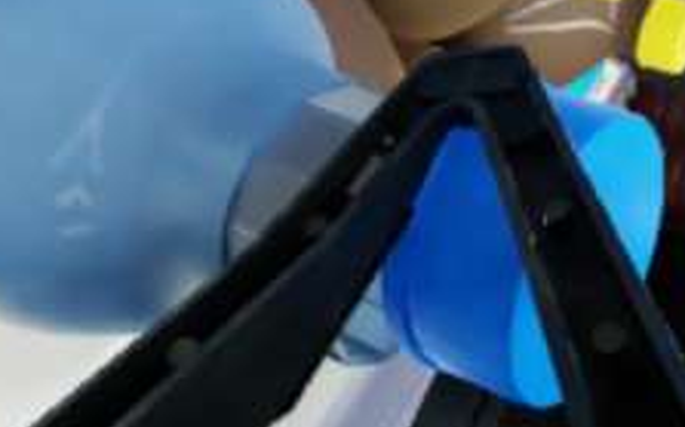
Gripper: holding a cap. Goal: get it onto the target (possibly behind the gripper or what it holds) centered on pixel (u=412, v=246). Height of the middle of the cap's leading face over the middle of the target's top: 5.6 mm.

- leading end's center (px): (485, 223)
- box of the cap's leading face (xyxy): [380, 73, 563, 364]
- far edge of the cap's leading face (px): (544, 252)
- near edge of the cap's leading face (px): (401, 182)
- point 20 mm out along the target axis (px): (539, 302)
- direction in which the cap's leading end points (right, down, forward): [-0.84, -0.30, 0.44]
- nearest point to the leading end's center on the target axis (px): (446, 261)

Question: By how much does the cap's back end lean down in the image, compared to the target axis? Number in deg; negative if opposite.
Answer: -2

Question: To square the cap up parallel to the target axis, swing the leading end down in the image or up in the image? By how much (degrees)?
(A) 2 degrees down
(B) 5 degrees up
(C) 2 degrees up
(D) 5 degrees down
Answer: C

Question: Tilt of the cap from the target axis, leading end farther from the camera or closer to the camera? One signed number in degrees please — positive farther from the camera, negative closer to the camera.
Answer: 7

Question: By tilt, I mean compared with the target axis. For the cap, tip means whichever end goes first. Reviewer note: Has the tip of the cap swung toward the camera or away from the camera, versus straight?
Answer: The tip has swung 7° away from the camera.

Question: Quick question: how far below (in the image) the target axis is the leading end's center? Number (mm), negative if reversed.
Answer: -7.0

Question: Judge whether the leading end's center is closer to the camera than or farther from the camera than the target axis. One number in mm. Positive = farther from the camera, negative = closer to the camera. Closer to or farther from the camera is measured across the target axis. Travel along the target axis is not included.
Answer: 6.9

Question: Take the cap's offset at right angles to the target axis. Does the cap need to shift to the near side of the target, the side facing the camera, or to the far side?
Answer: near
